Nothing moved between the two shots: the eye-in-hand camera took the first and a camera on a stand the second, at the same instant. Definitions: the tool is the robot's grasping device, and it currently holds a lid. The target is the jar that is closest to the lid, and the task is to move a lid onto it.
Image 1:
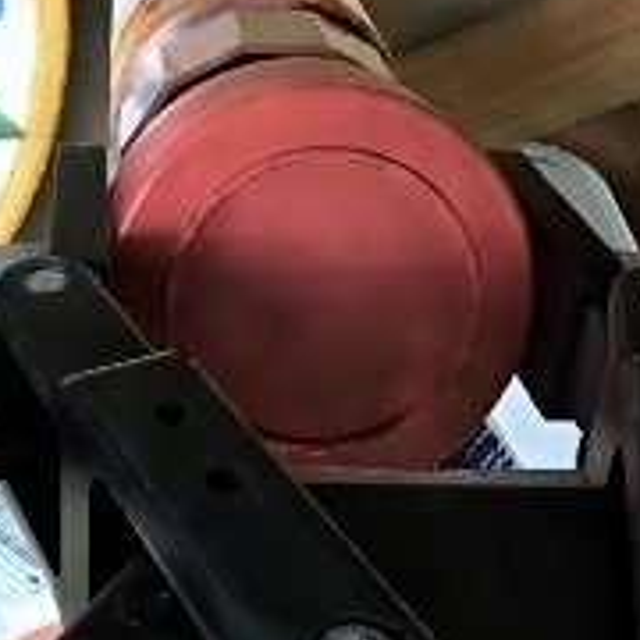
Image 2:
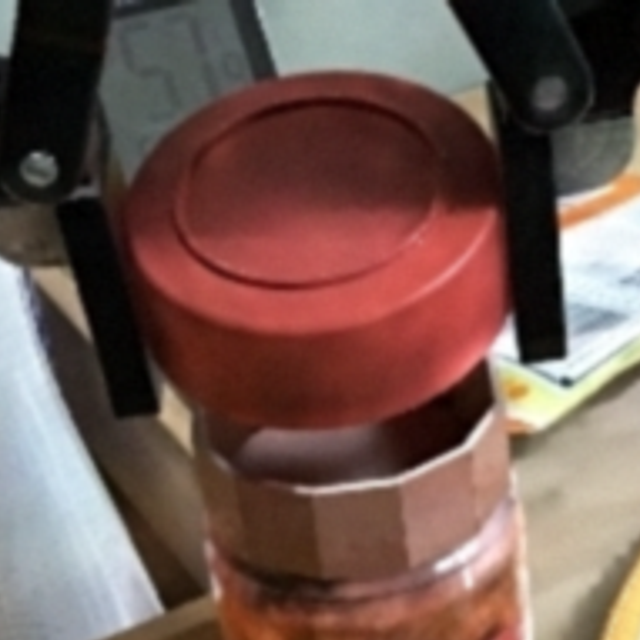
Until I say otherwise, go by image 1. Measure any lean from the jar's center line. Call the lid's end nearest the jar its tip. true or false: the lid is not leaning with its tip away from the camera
false
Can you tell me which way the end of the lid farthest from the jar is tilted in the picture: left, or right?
Right
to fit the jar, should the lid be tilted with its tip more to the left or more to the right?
right
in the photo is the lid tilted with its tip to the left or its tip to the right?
left
